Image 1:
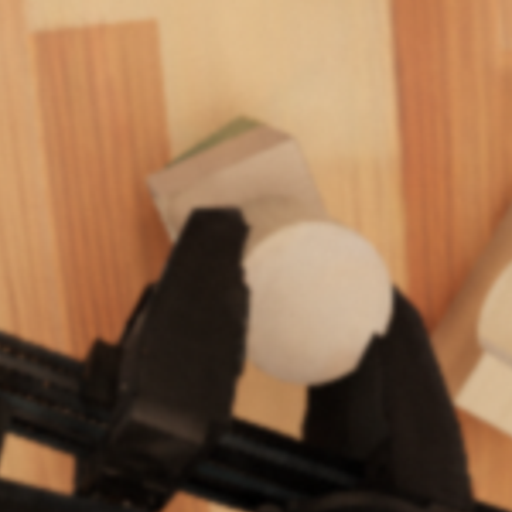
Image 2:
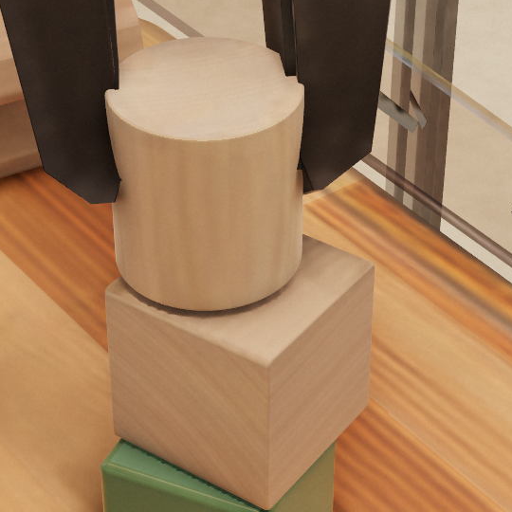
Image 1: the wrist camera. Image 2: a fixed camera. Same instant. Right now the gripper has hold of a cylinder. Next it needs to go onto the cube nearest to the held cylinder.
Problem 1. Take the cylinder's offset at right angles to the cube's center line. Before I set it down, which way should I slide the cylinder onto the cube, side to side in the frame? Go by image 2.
Right
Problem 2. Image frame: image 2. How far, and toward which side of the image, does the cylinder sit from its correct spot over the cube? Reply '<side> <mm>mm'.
left 4.9mm
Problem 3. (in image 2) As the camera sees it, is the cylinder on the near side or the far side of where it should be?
the far side
